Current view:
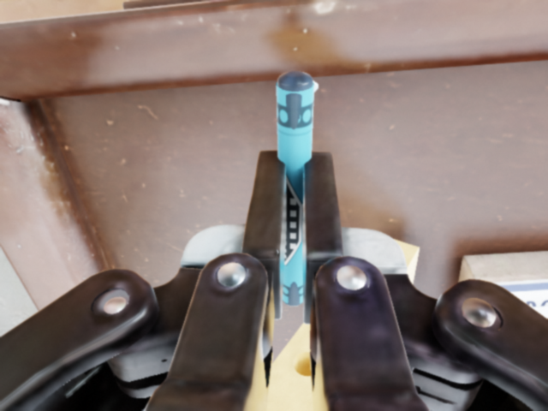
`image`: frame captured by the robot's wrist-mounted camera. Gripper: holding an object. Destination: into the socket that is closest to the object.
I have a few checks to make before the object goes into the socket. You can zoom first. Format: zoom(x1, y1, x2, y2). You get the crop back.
zoom(230, 210, 430, 410)
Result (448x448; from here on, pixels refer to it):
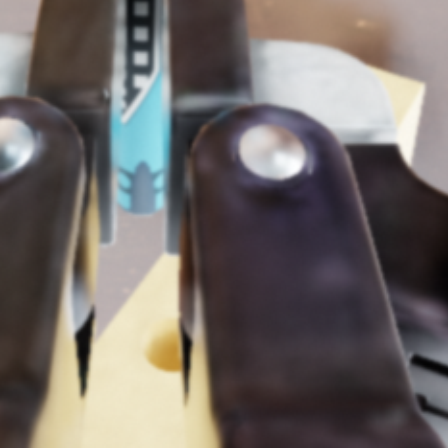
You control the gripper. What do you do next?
Tilt the object's rear end 6 degrees to the far side, pivoting on its leading end. Move the object 4 mm right and 3 mm to the near side. Then guide it straight in.
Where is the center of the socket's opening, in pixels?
(172, 344)
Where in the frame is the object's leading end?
(141, 201)
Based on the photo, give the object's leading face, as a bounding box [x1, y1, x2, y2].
[116, 180, 167, 222]
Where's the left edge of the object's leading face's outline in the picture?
(115, 200)
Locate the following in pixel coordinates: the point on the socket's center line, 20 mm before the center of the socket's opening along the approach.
(172, 261)
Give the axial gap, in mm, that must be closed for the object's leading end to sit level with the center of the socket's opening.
29 mm
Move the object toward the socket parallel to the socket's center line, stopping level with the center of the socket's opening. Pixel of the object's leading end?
(145, 326)
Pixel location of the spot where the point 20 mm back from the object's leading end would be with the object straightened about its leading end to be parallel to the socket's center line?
(138, 96)
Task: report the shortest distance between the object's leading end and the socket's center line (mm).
5
